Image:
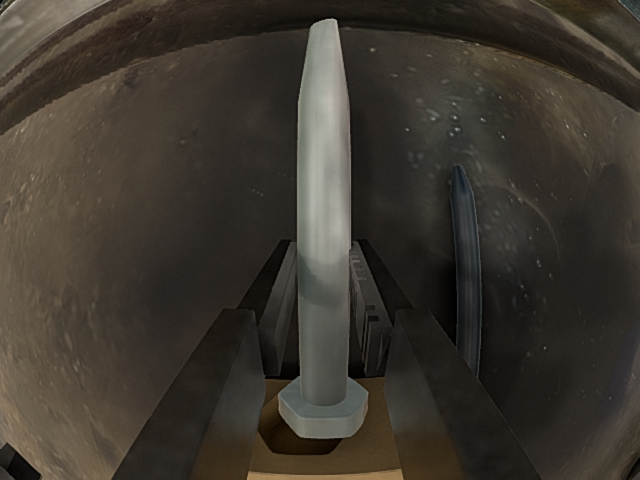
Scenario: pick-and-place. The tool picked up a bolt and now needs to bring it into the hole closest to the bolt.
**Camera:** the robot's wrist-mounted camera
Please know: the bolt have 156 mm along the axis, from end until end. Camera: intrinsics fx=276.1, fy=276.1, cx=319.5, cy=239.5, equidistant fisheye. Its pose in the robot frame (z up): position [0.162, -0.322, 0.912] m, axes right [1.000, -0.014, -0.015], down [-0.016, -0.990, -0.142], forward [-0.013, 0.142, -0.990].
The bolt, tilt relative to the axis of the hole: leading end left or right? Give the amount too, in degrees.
1° left
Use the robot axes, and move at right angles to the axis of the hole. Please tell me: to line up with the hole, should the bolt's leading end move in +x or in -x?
-x
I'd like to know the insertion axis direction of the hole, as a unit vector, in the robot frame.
[0.00, -0.95, -0.32]
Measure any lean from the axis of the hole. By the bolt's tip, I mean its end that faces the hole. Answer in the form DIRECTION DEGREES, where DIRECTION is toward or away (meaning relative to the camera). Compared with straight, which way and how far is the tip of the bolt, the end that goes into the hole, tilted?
toward 6
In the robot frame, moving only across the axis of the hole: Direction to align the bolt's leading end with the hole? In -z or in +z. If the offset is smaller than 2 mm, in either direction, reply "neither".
neither
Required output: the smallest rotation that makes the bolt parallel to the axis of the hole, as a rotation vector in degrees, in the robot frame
[7, 0, 1]
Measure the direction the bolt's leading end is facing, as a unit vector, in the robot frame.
[-0.01, -0.98, -0.21]
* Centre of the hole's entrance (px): (301, 420)
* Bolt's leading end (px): (323, 415)
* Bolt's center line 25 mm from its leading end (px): (323, 365)
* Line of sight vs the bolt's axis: 50°
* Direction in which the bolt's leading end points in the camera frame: [0.00, 1.00, 0.07]
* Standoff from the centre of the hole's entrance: 3.7 mm
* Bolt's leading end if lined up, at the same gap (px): (300, 414)
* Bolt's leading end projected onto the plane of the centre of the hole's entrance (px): (323, 421)
